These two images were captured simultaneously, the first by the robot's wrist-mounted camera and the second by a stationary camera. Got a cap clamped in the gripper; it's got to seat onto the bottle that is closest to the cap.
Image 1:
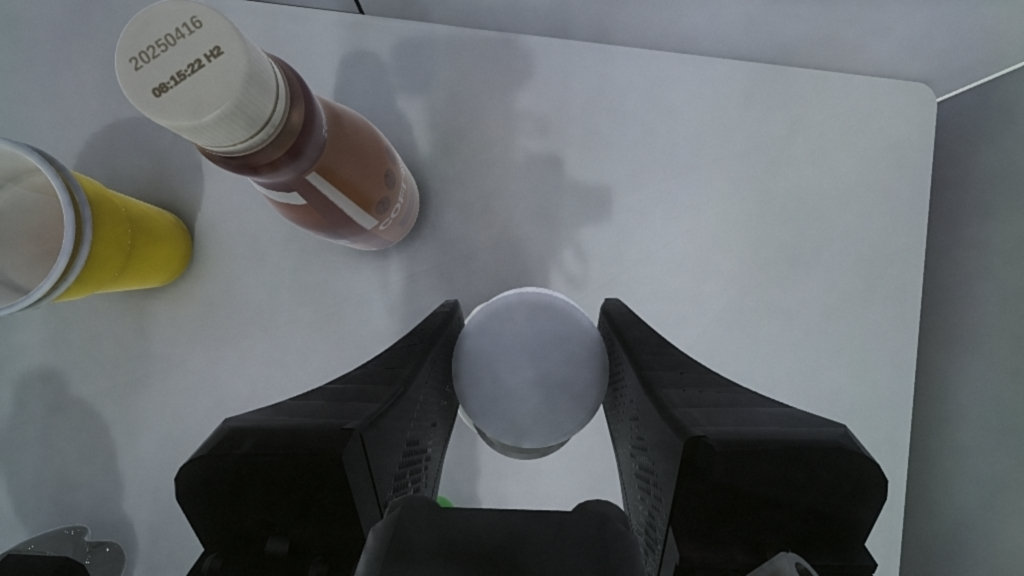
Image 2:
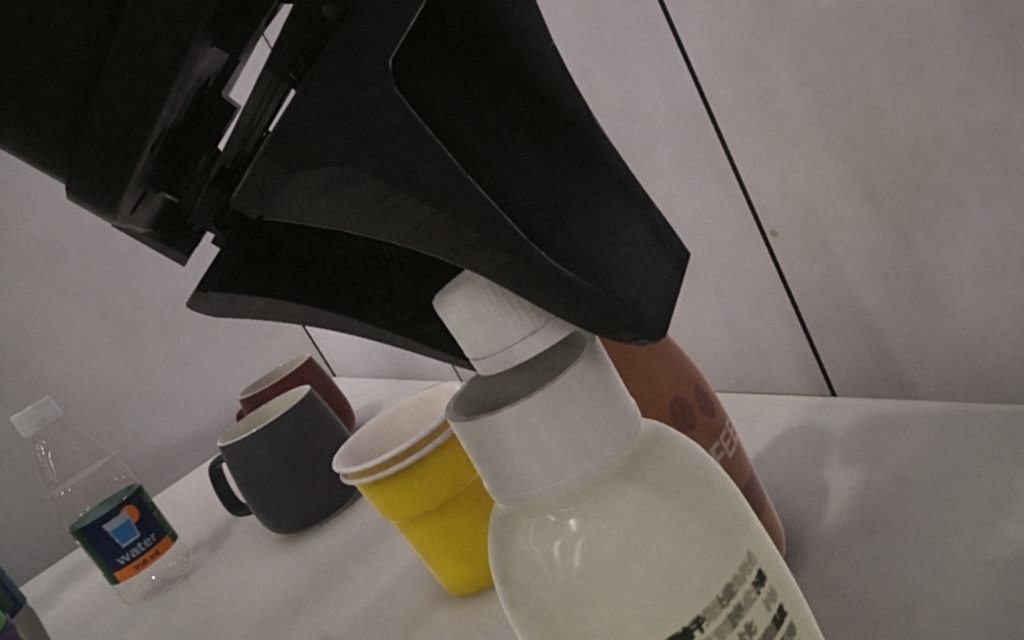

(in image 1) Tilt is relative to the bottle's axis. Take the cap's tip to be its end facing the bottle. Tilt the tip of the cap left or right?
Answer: Left

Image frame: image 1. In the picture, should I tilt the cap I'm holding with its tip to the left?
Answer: Yes

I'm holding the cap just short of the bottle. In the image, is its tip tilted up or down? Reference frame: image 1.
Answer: Up

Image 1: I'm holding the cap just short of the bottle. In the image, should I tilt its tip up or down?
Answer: Down

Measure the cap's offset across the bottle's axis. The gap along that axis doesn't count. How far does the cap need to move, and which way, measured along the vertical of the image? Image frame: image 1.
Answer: 13.8 mm toward the bottom

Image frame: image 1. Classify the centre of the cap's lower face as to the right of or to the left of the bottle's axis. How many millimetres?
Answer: 0.7 mm right
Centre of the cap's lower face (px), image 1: x=530, y=356
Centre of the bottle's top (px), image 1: x=527, y=402
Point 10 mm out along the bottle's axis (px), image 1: x=530, y=412
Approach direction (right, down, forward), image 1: [-0.05, 0.01, 1.00]
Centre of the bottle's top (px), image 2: x=519, y=372
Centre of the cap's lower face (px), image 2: x=557, y=317
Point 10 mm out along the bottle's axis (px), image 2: x=494, y=328
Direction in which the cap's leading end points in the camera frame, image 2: [0.57, 0.81, 0.16]
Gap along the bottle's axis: 4.1 mm
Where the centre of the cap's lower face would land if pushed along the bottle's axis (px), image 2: x=566, y=334
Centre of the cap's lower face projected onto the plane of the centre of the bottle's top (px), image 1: x=529, y=354

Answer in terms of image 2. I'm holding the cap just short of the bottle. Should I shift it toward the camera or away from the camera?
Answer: I should shift it toward the camera.
